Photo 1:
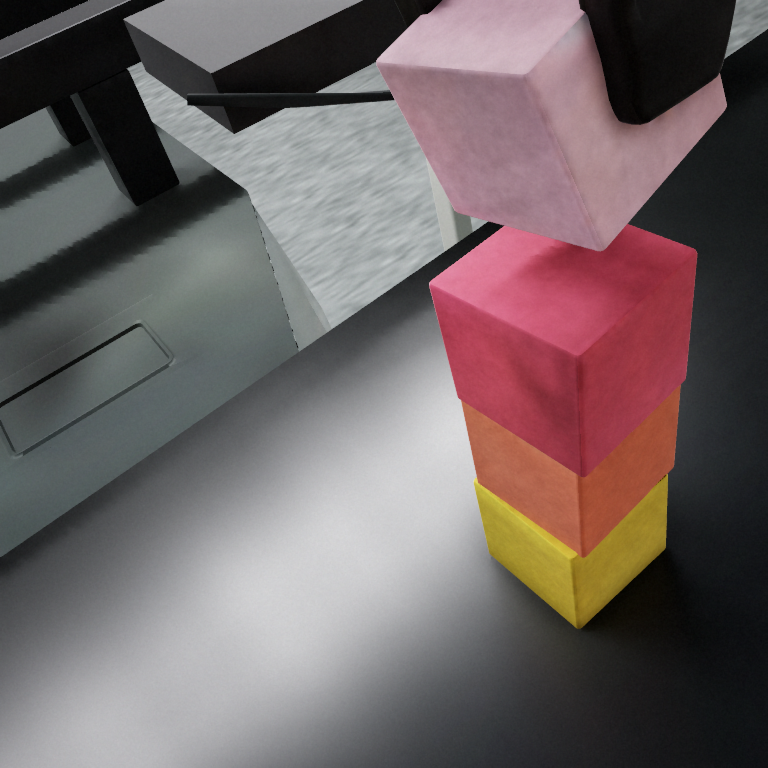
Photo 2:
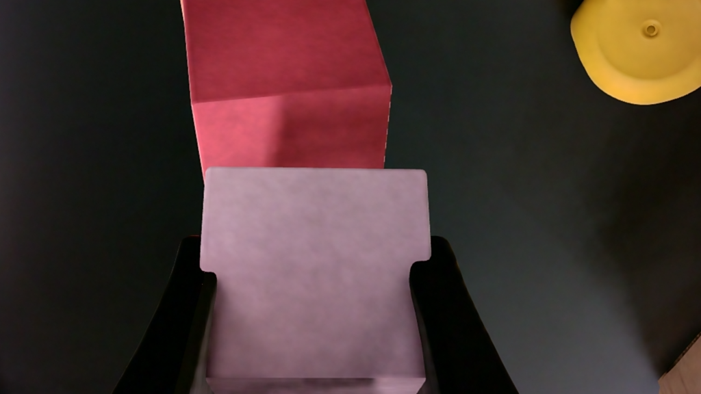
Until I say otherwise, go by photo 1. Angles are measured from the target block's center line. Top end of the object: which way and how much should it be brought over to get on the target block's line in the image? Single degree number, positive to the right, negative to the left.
15°

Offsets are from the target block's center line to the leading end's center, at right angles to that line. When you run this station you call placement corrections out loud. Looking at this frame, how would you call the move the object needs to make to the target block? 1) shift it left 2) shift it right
1

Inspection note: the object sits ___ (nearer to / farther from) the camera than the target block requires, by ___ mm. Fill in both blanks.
Farther from, 4.7 mm

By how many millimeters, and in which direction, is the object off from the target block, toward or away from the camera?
4.7 mm away from the camera

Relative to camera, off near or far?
Far

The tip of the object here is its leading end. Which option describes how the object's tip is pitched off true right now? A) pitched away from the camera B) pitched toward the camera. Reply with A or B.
A

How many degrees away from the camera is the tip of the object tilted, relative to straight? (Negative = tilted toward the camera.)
5°

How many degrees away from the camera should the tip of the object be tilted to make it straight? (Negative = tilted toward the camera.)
-5°
